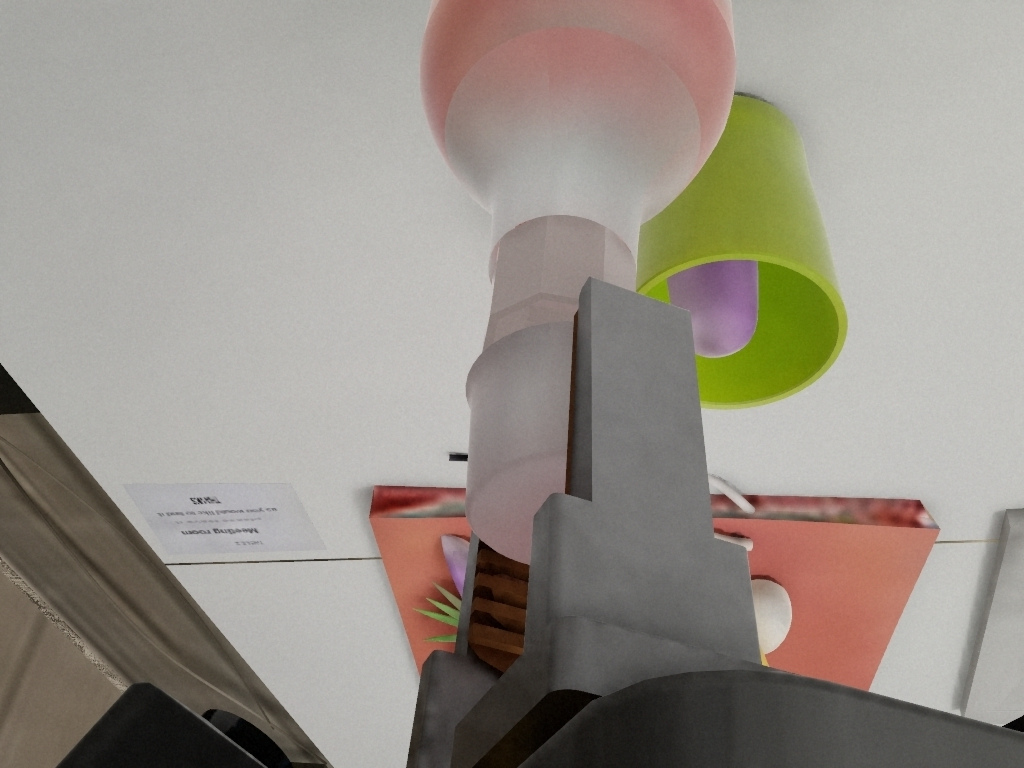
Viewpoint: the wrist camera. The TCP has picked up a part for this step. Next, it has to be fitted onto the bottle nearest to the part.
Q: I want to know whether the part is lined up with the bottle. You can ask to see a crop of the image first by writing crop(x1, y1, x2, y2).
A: crop(350, 190, 710, 550)
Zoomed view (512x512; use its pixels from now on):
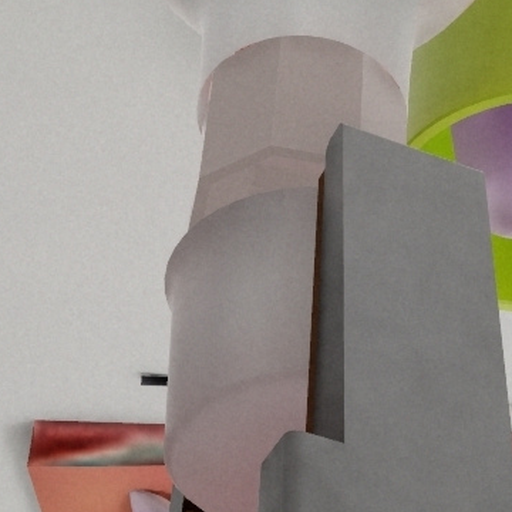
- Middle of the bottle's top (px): [293, 225]
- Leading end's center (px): [312, 288]
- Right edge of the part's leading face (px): [461, 292]
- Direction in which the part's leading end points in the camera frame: [0.02, -0.76, 0.64]
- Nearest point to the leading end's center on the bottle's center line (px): [288, 286]
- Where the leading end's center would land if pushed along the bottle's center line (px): [316, 227]
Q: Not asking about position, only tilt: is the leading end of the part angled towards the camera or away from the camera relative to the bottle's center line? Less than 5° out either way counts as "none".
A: none
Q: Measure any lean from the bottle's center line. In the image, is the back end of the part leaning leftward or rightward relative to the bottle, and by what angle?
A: Rightward, 4°
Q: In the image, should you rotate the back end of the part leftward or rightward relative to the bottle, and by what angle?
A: Leftward, 4°
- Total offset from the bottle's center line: 3 mm
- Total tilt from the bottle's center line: 4°
